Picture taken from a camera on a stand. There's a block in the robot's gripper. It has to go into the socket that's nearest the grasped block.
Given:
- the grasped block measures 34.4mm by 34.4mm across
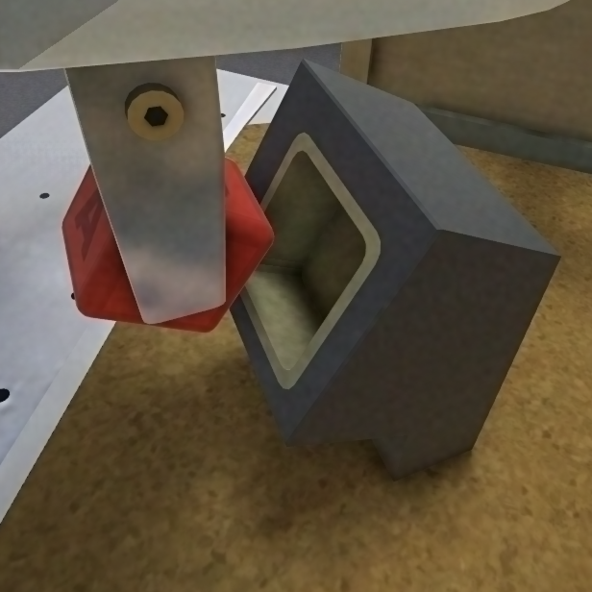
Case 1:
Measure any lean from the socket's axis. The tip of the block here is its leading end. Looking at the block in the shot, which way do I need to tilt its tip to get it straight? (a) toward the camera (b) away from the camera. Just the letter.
a
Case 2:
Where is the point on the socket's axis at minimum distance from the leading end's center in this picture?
[270, 254]
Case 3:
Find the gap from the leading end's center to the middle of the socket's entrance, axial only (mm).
6 mm
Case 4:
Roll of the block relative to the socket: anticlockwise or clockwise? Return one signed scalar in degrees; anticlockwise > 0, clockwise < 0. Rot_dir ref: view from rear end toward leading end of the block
1
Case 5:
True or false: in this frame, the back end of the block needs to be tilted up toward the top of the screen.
False
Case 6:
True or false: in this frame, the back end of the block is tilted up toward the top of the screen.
True
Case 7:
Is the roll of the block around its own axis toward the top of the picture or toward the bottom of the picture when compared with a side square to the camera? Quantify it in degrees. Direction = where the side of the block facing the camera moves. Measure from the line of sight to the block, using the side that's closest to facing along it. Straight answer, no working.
down, 33°
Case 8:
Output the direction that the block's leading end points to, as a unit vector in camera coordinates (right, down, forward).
[0.71, 0.19, 0.68]
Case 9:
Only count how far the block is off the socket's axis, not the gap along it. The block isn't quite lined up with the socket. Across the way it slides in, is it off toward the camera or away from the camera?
away
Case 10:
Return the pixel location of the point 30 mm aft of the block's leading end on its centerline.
[112, 217]
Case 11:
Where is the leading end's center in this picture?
[227, 246]
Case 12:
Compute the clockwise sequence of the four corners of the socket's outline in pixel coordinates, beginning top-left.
[300, 143], [371, 248], [286, 377], [235, 265]
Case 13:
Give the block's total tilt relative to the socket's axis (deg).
6°
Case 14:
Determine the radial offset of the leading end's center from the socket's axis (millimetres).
22 mm
